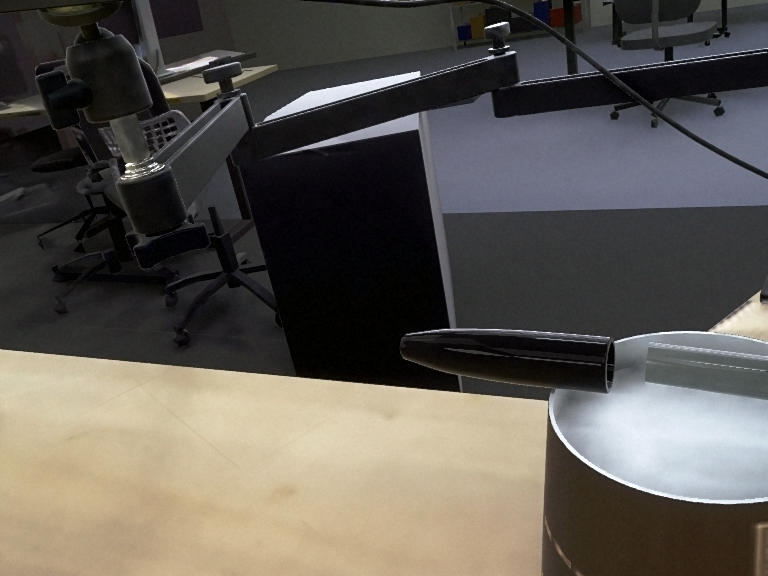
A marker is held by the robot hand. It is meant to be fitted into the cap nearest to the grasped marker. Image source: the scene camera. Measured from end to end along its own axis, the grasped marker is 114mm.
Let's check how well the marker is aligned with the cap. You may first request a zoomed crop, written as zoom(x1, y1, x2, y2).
zoom(538, 250, 768, 480)
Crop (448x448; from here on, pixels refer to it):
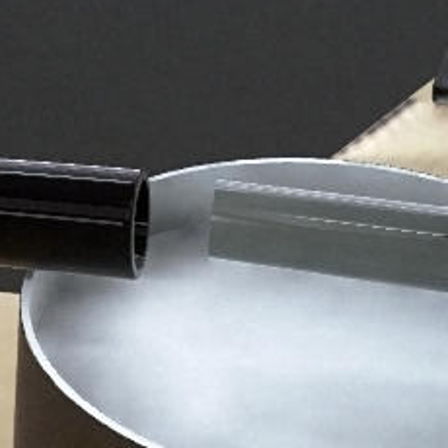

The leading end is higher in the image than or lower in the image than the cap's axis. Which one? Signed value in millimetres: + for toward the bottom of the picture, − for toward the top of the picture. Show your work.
Leading end at (213, 217), cap at (141, 224)
Gap along the axis ≈ 7.7 mm
Pushed straight in, it lands at (141, 211)
Its miss has a component of 13.0 px toward the top of the picture
Scale that way ≈ 8.8 px/mm
Offset = 13.0 / 8.8 = 1.5 mm
=> -1.5

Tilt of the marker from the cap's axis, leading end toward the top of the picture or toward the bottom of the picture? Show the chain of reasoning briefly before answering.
Leading end at (213, 217)
10 mm back along its center line: (311, 231)
If it were straight, that would be at (312, 226)
The difference has a component of 4.7 px toward the bottom of the picture
At about 9.29 px/mm, that's 4.7 / 9.29 = 0.5 mm
Its back end leans asin(0.5 / 10) = 3° that way, so its leading end points toward the top of the picture
=> up

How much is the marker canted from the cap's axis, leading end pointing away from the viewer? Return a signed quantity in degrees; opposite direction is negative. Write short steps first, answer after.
If it were straight, the marker would be seen about 84° from end-on
It's seen about 87° from end-on
Its back end leans 87 - 84 = 3° away from the viewer, so its leading end points toward the viewer
=> -3
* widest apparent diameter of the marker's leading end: 80 px
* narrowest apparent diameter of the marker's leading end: 4 px
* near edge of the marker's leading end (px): (211, 217)
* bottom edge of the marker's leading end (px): (208, 258)
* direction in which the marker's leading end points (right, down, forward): [-0.91, -0.10, 0.41]
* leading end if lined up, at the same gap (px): (213, 231)
